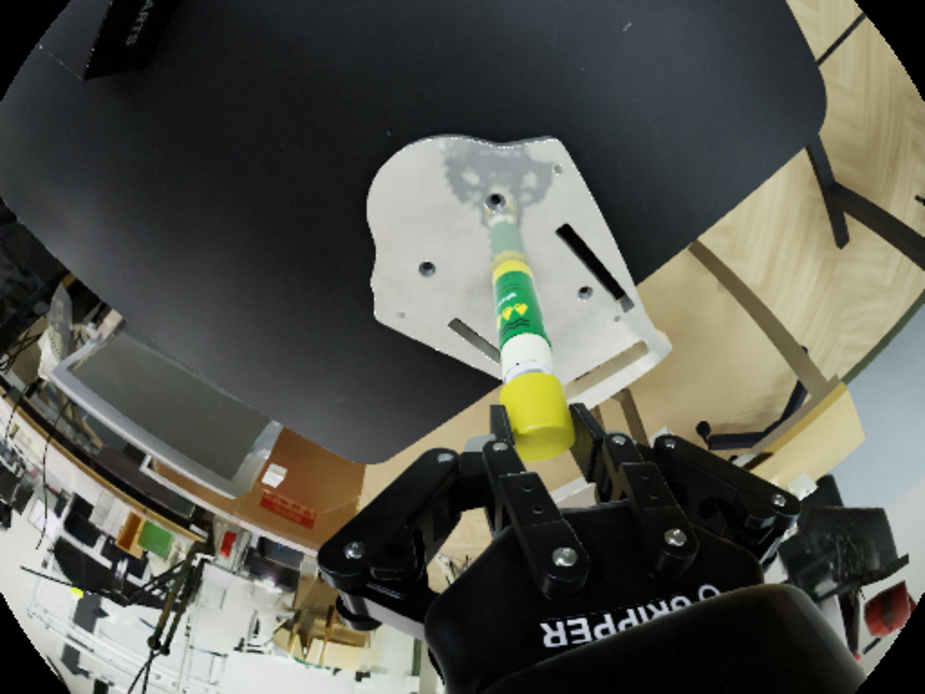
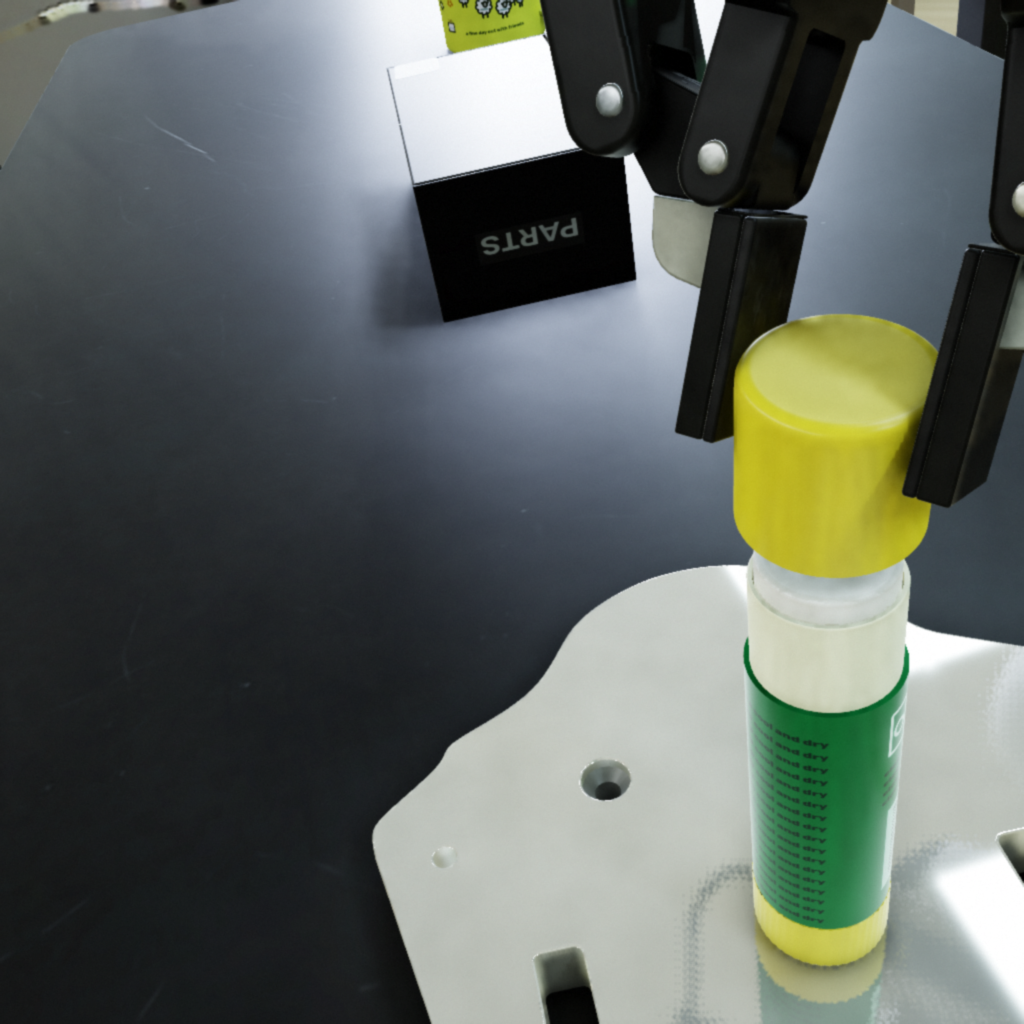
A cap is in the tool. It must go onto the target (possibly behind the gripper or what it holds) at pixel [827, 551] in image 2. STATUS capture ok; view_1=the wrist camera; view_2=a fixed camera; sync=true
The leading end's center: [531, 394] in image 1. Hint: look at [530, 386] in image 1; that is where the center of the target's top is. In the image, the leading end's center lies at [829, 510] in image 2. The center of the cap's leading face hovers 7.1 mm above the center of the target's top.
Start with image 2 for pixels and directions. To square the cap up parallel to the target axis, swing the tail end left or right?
Left
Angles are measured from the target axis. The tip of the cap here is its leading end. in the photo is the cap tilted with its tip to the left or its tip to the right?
left
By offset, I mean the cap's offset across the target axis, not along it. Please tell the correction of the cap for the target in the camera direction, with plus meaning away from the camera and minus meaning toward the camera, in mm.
-2.4 mm
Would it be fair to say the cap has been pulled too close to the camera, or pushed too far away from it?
pushed
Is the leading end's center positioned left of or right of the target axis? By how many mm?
Right, 0.2 mm
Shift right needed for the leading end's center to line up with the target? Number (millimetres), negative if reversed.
-0.2
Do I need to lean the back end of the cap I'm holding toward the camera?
No.
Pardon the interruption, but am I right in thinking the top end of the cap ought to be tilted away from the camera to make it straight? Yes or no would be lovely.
Yes
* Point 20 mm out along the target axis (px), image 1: [535, 417]
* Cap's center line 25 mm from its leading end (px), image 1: [540, 437]
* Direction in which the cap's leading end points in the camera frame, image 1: [-0.04, -0.68, 0.73]
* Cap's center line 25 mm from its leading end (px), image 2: [837, 391]
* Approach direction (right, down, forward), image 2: [0.16, 0.77, 0.61]
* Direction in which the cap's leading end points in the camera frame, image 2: [0.14, 0.72, 0.68]
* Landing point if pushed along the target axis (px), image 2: [828, 542]
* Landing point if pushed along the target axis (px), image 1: [529, 383]
